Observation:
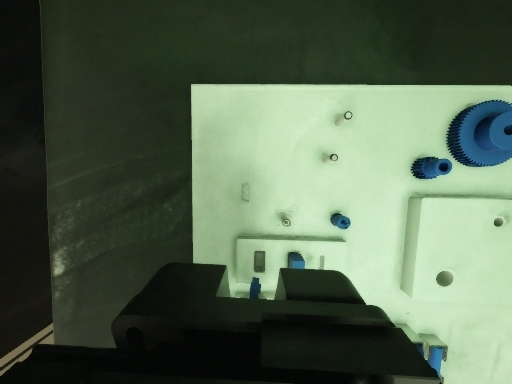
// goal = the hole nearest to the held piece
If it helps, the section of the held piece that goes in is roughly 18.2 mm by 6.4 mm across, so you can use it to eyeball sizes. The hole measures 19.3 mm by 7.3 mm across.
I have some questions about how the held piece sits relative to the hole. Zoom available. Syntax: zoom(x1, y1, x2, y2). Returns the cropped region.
zoom(220, 220, 320, 320)
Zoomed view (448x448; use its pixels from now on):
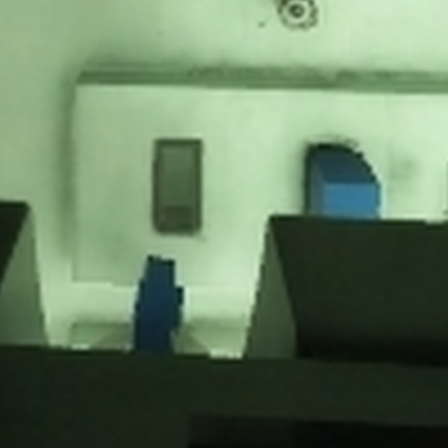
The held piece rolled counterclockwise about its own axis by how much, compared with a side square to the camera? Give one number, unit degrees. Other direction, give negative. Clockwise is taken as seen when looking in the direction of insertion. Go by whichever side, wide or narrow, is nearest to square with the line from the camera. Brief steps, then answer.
Across its leading end, its midline runs from (139, 293) to (168, 298)
Square to the camera, that would run from (139, 295) to (168, 296)
So it's rolled about 8° clockwise
Answer: -8
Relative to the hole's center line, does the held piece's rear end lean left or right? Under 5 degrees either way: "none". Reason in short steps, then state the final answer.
Leading end at (153, 295)
10 mm back along its center line: (152, 329)
If it were straight, that would be at (151, 328)
The difference has a component of 0.4 px right
At about 4.88 px/mm, that's 0.4 / 4.88 = 0.1 mm
Its rear end leans asin(0.1 / 10) = 1° that way, so its leading end points left
Answer: none
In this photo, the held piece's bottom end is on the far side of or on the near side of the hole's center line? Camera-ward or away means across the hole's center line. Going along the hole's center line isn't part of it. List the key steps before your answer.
Leading end at (153, 295), hole at (177, 187)
Gap along the axis ≈ 14.5 mm
Pushed straight in, it lands at (156, 255)
Its miss has a component of 69.0 px to the far side
Scale that way ≈ 4.02 px/mm
Offset = 69.0 / 4.02 = 17.2 mm
Answer: far side
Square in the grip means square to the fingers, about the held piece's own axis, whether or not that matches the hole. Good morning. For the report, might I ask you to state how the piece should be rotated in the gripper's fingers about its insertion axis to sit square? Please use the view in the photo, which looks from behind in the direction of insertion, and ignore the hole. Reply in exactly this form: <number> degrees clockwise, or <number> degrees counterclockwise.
8 degrees counterclockwise
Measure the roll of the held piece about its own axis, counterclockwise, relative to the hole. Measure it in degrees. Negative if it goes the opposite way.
-9
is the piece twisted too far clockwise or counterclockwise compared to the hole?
clockwise
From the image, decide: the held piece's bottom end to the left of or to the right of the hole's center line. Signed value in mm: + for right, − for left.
-4.5
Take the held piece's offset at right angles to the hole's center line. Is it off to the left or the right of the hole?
left
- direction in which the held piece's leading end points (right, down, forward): [0.02, -0.09, 1.00]
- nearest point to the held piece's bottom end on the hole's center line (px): (177, 221)
